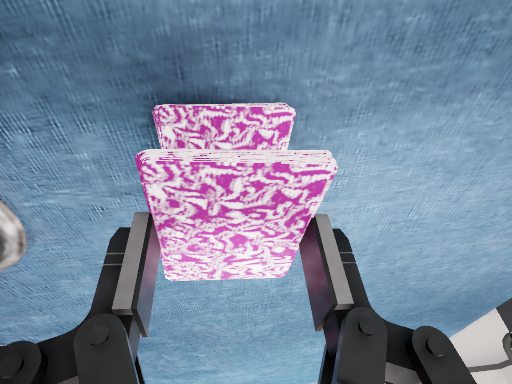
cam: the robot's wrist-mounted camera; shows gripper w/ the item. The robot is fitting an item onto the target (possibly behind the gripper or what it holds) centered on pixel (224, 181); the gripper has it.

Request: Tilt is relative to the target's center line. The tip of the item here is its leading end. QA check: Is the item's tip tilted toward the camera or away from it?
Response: The tip is tilted 4° toward the camera.

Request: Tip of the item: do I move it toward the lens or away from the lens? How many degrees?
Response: Away from the lens, 4°

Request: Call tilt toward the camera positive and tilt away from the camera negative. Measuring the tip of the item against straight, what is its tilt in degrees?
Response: +4°

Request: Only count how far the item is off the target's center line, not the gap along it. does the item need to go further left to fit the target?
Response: yes

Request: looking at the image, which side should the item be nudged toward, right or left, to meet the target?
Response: left

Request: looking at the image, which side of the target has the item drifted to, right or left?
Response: right

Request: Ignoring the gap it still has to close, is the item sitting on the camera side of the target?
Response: Yes

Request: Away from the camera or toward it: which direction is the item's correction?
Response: Away from the camera.
